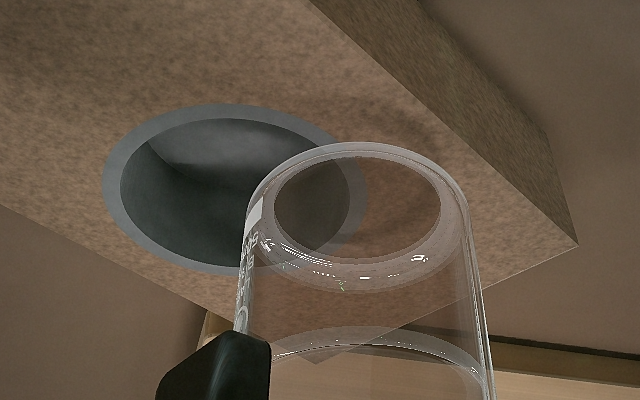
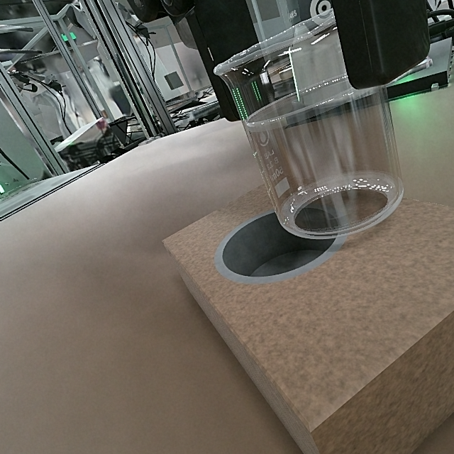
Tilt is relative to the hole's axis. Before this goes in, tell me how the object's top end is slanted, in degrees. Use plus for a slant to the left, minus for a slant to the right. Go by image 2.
+2°
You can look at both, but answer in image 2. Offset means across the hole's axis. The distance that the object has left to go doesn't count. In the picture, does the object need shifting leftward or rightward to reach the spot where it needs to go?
It needs shifting leftward.
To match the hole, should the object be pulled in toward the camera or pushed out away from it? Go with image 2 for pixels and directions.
Pushed out
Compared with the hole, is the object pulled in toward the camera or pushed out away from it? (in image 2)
Pulled in
